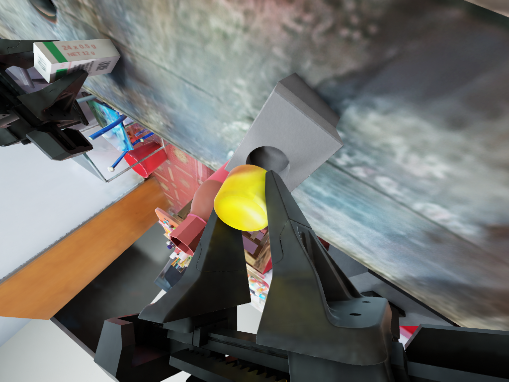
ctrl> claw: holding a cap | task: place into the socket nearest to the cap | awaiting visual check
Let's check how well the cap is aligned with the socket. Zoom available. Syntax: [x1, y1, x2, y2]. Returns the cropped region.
[140, 110, 280, 250]
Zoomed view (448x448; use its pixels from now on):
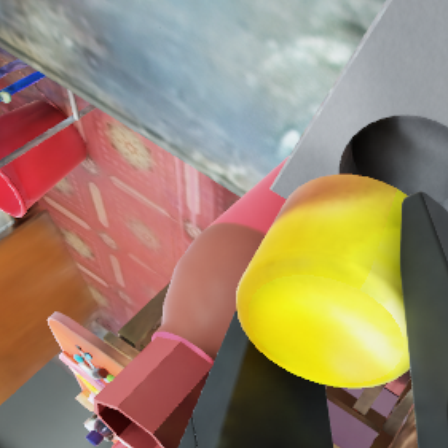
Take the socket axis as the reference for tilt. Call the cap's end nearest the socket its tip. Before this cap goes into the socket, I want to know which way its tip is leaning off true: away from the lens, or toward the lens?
Toward the lens
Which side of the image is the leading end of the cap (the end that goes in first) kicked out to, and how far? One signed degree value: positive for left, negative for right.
-2°
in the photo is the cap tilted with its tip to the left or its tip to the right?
right
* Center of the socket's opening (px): [407, 181]
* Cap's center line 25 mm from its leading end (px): [326, 327]
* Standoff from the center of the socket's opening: 28.2 mm
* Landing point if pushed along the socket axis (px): [381, 170]
